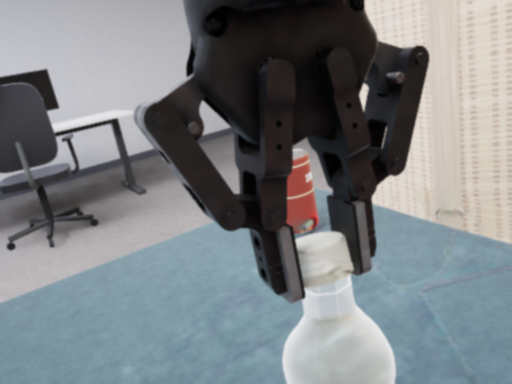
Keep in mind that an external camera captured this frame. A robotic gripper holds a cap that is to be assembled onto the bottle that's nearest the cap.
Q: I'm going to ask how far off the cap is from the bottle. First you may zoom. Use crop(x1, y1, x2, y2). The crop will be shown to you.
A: crop(260, 210, 370, 320)
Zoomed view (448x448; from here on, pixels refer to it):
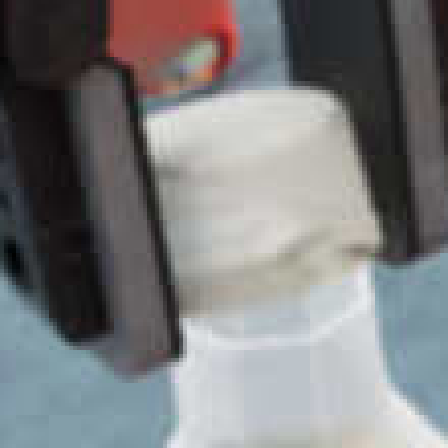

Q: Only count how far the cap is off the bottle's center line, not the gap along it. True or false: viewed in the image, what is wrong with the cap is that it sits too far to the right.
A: False

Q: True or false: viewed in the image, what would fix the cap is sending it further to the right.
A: True

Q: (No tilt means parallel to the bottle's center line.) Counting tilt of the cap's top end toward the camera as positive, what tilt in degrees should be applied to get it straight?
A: 10°

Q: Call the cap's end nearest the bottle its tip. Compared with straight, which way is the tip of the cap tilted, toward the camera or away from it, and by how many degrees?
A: Toward the camera, 10°

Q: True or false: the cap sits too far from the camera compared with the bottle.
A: True

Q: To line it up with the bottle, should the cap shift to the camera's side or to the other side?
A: the camera's side

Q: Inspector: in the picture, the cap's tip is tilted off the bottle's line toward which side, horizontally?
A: Right

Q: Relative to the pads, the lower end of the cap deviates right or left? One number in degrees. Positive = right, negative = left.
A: 0

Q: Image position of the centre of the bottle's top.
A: x=266, y=291

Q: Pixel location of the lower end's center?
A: x=248, y=261

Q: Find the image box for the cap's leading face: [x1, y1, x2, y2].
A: [119, 212, 380, 315]

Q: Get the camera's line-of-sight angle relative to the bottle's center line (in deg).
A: 60°

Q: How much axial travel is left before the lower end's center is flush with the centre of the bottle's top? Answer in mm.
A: 2.9 mm

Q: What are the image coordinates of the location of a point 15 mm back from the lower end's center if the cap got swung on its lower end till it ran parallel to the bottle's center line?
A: x=230, y=148
